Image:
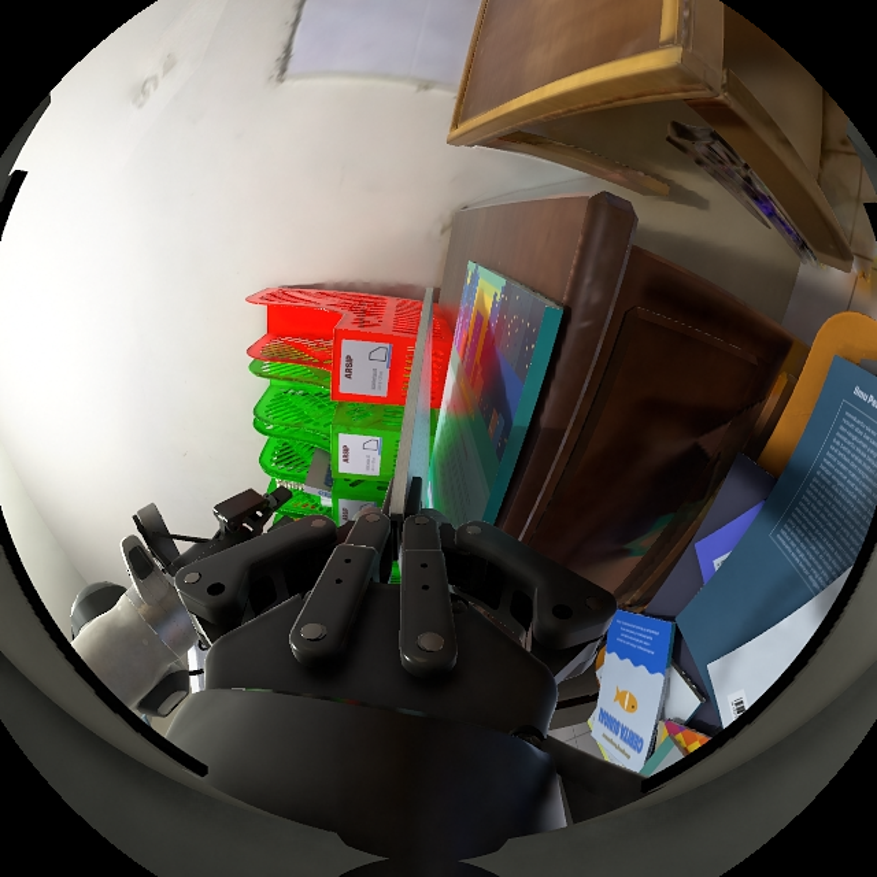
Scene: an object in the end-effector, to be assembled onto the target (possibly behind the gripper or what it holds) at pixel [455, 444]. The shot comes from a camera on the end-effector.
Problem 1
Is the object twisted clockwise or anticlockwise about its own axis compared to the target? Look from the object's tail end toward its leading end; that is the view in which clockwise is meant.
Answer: Clockwise

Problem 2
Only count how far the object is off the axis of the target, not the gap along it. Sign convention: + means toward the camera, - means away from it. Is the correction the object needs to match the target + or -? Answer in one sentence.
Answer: The correction is -.

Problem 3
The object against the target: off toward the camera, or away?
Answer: toward the camera

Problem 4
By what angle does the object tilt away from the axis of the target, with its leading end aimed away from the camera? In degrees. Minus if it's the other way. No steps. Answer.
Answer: -10

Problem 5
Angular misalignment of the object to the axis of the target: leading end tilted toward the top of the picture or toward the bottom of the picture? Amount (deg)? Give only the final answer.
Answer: Up, 1 degree

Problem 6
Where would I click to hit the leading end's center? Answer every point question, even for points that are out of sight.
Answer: [422, 476]

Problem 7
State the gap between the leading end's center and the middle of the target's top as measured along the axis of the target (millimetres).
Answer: 26 mm

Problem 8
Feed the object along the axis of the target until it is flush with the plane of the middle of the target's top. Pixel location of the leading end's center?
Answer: [457, 479]
